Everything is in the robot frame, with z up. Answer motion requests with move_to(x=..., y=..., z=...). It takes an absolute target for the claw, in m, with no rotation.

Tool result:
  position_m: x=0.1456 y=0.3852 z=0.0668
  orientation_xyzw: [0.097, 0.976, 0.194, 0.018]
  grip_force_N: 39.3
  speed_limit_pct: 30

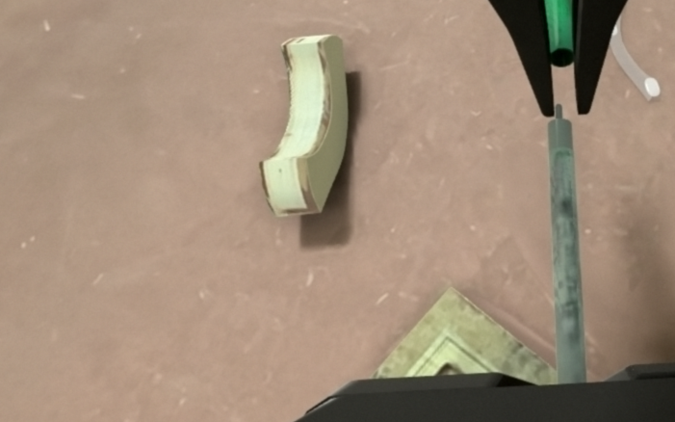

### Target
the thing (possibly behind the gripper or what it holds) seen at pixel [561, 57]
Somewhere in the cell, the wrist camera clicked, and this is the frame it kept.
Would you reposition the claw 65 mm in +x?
move_to(x=0.2106, y=0.3852, z=0.0668)
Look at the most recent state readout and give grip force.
39.3 N
